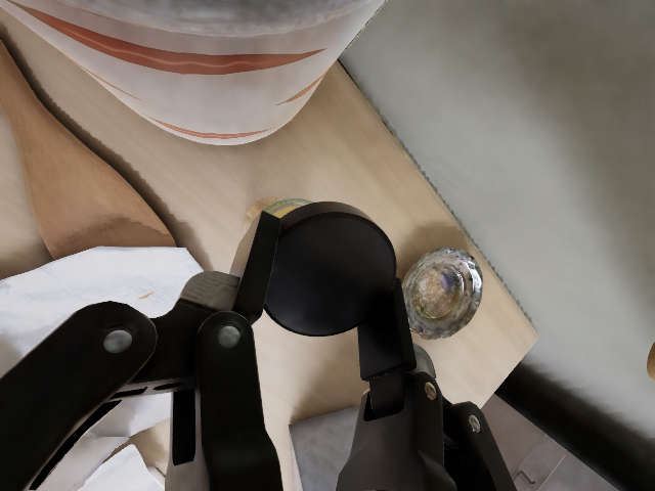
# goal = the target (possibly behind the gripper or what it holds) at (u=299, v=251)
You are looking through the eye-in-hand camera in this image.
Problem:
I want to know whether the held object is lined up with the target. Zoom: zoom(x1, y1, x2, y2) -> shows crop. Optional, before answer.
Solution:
zoom(160, 140, 400, 380)
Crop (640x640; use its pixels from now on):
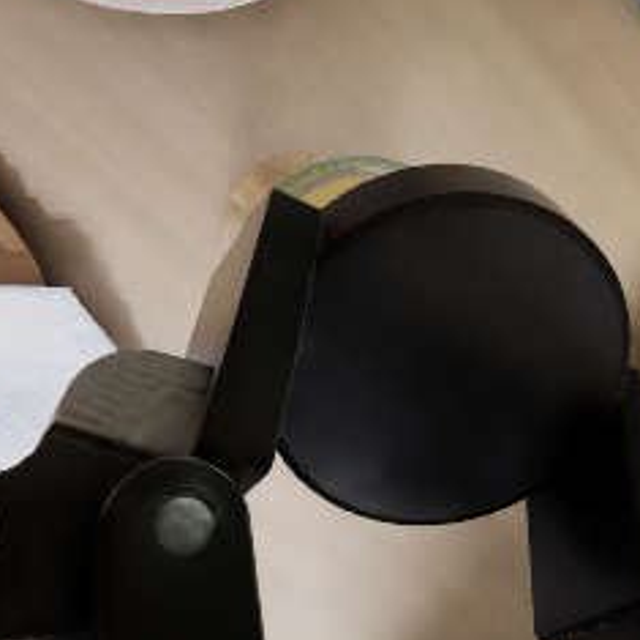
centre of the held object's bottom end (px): (435, 333)
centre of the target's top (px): (372, 296)
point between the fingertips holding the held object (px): (438, 307)
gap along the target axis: 25.4 mm
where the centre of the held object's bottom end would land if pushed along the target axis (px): (394, 298)
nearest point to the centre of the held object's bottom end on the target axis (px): (408, 331)
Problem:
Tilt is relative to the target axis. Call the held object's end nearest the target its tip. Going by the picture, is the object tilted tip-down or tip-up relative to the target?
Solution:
tip-up
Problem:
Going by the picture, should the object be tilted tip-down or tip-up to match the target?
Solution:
tip-down
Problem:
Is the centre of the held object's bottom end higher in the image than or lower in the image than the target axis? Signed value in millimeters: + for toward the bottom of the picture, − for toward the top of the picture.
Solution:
0.6
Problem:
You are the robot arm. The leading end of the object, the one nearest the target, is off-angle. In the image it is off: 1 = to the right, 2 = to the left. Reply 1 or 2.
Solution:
1
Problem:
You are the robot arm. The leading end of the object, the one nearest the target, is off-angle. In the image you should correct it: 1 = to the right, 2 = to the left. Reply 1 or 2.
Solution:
2
